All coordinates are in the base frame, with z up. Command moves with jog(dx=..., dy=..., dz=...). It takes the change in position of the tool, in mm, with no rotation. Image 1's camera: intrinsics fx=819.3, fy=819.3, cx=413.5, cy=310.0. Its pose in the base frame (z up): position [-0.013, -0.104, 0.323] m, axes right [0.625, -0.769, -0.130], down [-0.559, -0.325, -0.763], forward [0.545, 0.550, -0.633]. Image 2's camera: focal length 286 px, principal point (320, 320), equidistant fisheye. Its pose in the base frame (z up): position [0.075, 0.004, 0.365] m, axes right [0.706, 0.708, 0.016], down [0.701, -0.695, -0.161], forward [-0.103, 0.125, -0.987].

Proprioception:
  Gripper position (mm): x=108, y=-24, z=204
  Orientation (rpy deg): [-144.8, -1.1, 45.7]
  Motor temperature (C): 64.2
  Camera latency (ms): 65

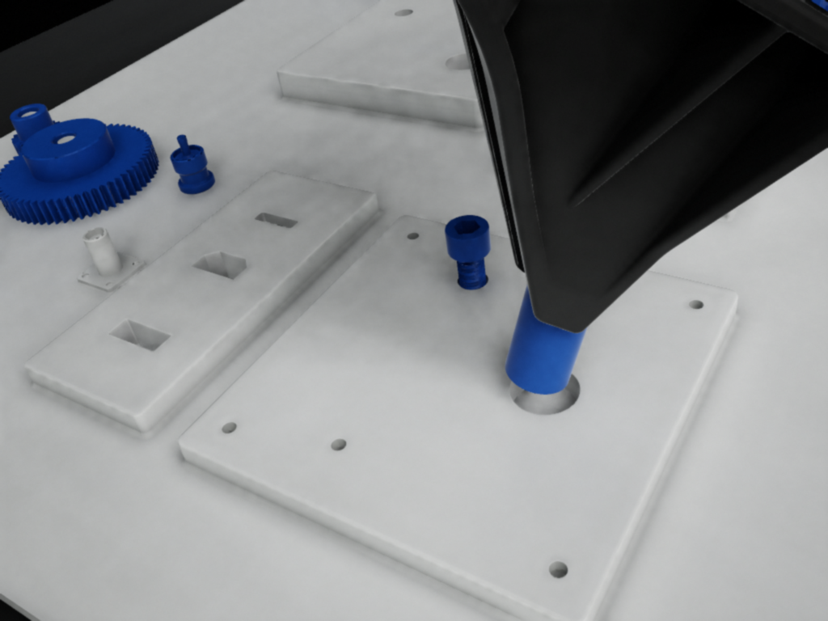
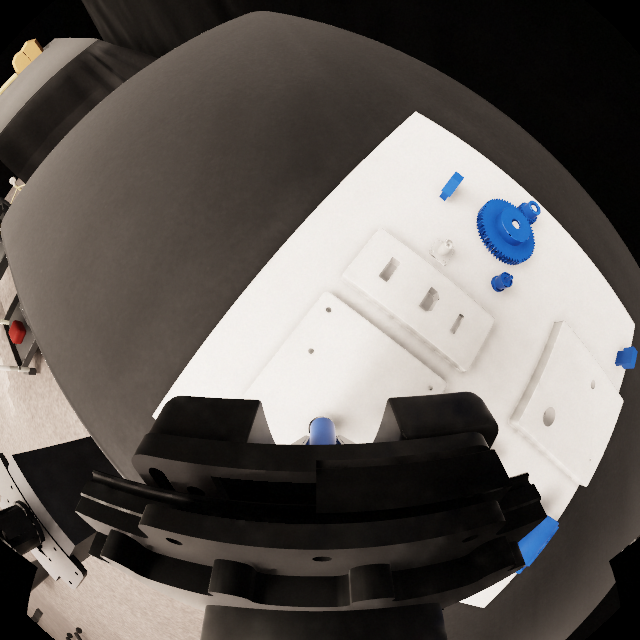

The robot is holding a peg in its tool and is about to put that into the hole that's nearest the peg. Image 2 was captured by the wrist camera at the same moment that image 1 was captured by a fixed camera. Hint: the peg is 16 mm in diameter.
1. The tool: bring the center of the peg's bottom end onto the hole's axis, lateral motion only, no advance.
jog(dx=1, dy=-2, dz=0)

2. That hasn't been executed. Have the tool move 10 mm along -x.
jog(dx=-10, dy=0, dz=0)

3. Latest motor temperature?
64.2 C
